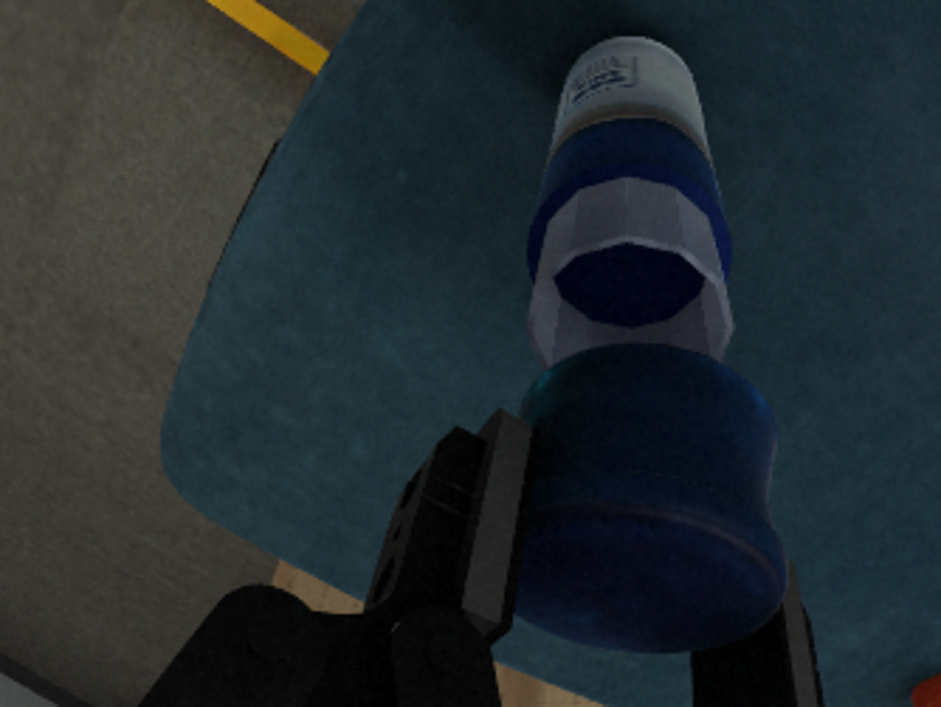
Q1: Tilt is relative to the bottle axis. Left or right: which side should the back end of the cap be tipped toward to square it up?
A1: Right
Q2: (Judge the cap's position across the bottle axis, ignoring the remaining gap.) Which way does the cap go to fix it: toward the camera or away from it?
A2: Toward the camera, 11 mm.
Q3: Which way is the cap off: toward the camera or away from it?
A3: Away from the camera, 11 mm.
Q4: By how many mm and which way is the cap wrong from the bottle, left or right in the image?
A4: 3 mm right
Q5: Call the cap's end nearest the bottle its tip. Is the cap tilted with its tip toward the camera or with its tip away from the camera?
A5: It's tilted 7.6° with its tip toward the camera.
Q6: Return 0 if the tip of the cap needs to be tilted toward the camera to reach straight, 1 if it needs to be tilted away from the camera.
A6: 1
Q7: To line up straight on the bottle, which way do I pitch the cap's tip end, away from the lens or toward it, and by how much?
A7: Away from the lens, 7.6°
